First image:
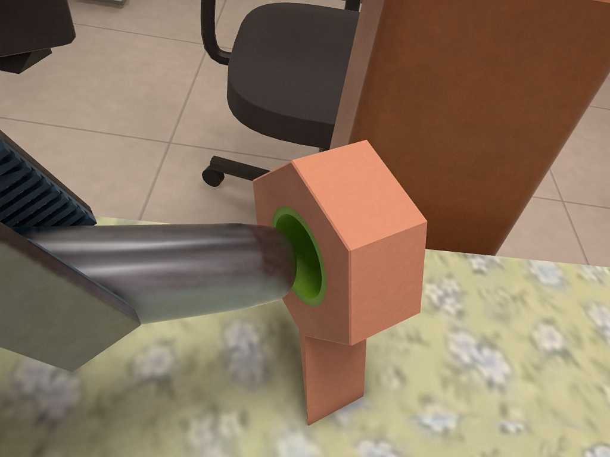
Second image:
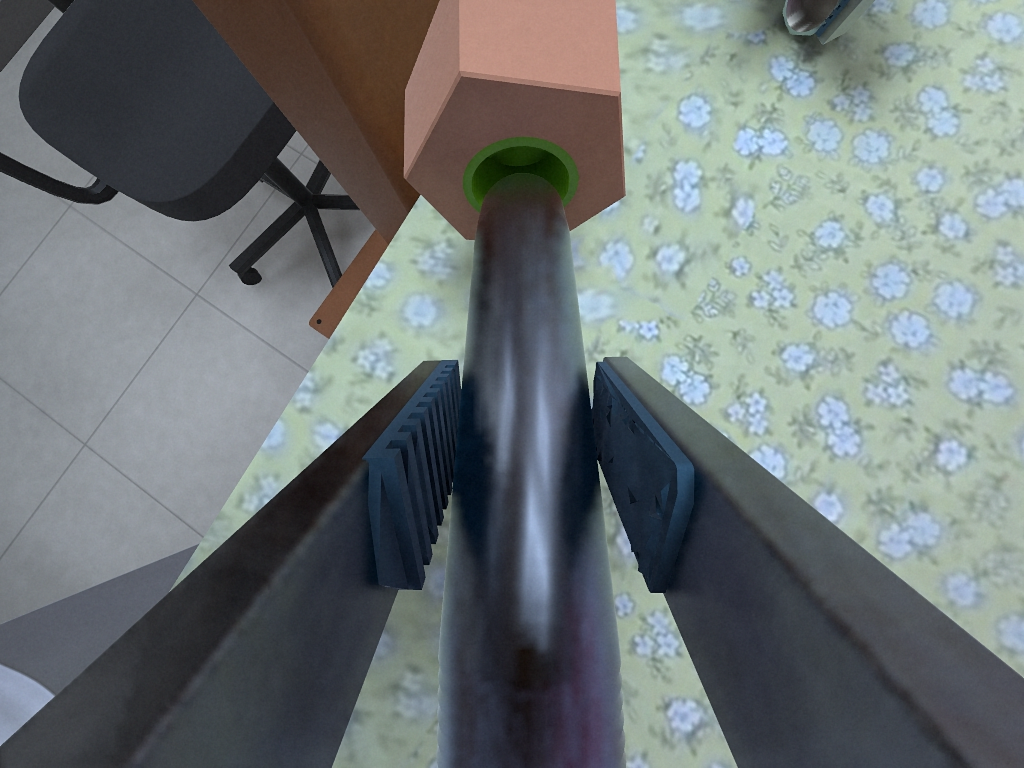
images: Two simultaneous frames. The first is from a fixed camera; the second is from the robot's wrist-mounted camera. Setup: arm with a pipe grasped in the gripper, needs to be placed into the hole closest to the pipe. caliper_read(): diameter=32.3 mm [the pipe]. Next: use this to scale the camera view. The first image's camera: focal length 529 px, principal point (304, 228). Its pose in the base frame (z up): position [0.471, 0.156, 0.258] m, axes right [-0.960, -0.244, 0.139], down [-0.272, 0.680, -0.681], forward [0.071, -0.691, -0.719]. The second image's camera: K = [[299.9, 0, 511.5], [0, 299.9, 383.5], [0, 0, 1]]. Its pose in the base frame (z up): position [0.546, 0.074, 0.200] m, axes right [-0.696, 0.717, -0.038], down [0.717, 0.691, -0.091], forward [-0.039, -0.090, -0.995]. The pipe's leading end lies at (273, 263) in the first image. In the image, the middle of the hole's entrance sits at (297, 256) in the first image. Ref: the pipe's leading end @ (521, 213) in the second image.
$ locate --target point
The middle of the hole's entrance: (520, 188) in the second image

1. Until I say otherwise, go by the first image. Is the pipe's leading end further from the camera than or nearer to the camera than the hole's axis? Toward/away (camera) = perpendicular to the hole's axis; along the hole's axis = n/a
nearer

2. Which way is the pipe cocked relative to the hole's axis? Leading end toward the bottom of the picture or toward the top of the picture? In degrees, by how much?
down, 12 degrees

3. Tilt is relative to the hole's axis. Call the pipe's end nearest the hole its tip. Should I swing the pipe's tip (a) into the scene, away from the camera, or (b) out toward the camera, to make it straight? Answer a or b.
b

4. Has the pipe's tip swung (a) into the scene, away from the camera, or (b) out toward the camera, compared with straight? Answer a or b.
a
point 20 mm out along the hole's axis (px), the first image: (253, 272)
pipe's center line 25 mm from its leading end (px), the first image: (219, 267)
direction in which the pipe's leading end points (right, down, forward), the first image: [0.75, -0.02, 0.67]
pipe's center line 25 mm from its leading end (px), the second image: (522, 262)
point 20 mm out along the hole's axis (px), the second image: (521, 239)
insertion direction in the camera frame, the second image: [-0.02, -1.00, 0.09]
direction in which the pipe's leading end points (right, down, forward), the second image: [0.00, -0.90, 0.44]
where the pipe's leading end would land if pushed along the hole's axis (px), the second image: (521, 184)
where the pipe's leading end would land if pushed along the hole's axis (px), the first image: (298, 254)
